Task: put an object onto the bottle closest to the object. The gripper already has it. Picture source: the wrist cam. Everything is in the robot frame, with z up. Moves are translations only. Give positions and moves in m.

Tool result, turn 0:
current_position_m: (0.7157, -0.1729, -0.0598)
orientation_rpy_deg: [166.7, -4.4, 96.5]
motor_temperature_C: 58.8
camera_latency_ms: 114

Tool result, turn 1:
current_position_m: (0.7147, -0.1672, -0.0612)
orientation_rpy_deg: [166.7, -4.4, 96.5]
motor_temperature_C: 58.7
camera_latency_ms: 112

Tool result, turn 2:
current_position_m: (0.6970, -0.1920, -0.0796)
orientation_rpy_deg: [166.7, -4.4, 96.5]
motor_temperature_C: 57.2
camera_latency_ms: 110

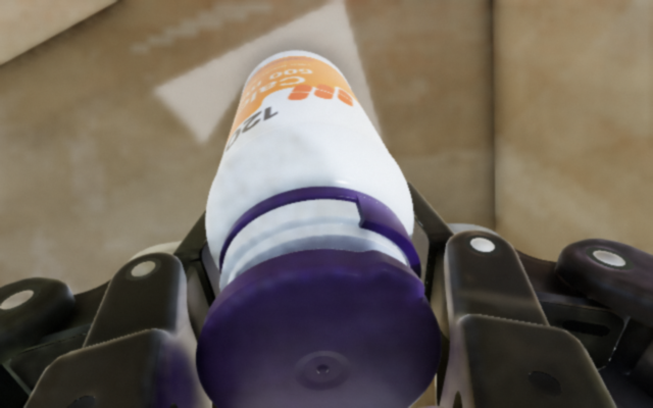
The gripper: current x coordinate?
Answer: 0.6970
